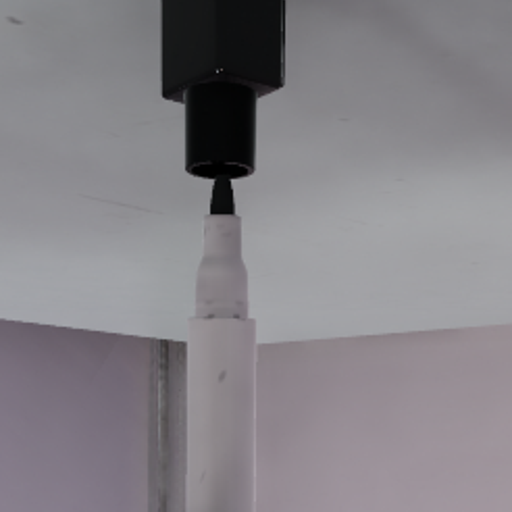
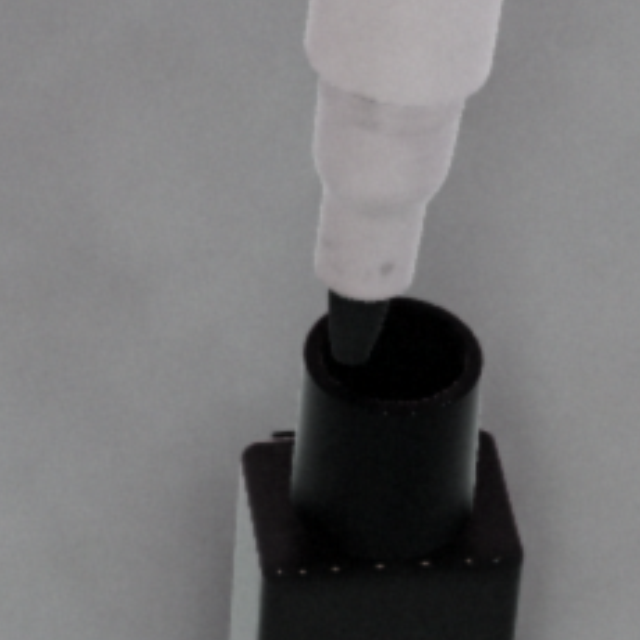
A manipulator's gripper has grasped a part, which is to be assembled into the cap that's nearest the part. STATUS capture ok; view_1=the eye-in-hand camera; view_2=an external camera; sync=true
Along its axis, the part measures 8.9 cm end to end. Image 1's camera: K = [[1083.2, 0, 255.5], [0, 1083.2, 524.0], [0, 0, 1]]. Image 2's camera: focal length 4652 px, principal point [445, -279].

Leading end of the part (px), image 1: [222, 173]
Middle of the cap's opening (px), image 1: [220, 170]
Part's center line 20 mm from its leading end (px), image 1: [221, 332]
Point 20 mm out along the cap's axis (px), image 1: [219, 325]
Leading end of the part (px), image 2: [349, 357]
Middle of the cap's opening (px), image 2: [393, 352]
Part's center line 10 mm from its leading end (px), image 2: [375, 194]
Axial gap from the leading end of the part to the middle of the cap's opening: 1 mm
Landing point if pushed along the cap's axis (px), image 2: [348, 375]
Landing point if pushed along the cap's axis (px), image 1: [222, 164]
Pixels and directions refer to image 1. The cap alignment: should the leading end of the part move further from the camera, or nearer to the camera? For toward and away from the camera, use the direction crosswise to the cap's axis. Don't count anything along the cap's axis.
Further
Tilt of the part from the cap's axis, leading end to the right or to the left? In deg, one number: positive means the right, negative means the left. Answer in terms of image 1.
0
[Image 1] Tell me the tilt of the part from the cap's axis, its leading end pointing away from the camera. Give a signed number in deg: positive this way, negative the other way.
-6
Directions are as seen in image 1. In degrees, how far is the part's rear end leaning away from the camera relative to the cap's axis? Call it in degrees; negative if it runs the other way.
+6
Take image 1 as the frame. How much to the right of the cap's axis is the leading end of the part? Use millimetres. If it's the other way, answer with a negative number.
0
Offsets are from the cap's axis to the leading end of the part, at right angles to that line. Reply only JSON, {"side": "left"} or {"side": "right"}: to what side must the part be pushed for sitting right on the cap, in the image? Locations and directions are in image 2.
{"side": "right"}
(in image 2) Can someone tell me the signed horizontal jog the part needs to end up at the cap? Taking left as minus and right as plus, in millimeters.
+2 mm
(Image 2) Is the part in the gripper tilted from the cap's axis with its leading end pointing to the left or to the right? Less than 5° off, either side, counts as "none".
none
